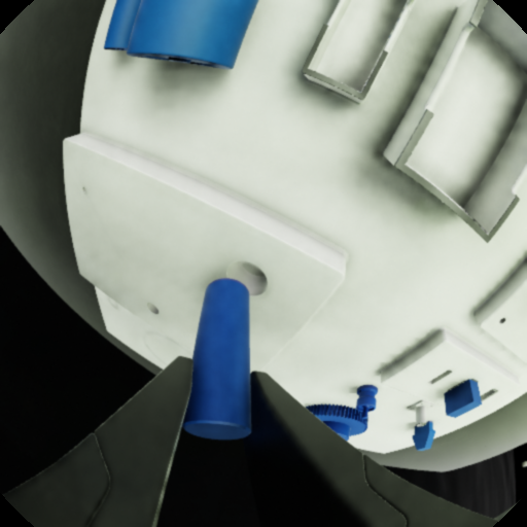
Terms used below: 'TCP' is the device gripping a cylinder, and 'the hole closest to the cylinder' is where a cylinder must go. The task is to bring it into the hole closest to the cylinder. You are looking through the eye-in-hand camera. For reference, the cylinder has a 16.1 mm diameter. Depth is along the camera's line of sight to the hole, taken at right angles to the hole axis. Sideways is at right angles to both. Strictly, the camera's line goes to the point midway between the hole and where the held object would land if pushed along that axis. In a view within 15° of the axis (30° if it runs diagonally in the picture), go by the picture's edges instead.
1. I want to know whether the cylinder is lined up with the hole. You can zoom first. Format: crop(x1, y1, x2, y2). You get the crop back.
crop(90, 160, 360, 430)
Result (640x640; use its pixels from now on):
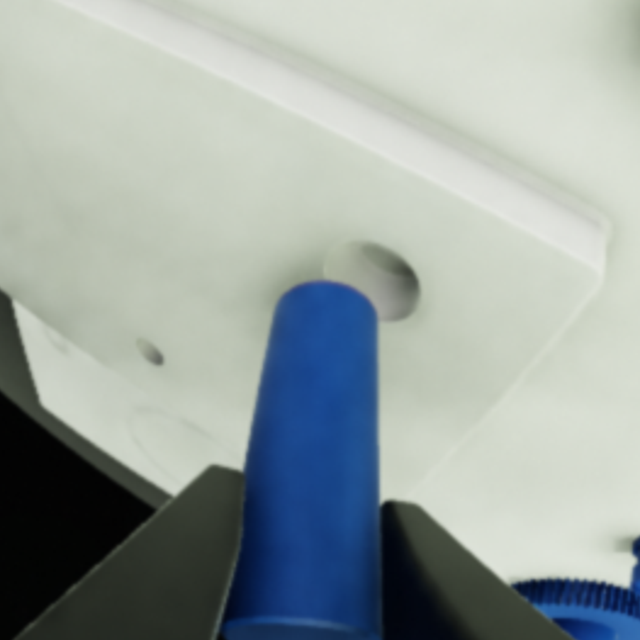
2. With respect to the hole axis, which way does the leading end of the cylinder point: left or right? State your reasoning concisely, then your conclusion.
Leading end at (325, 319)
30 mm back along its center line: (310, 490)
If it were straight, that would be at (228, 476)
The difference has a component of 76.4 px right
At about 8.49 px/mm, that's 76.4 / 8.49 = 9.0 mm
Its tail end leans asin(9.0 / 30) = 17° that way, so its leading end points left
=> left
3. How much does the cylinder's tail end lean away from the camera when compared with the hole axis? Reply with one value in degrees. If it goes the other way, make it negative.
-10
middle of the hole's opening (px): (371, 284)
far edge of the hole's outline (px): (352, 313)
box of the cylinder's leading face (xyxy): [274, 278, 378, 356]
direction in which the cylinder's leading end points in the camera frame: [-0.05, -0.57, 0.82]
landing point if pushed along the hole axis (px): (353, 276)
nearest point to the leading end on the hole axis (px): (345, 328)
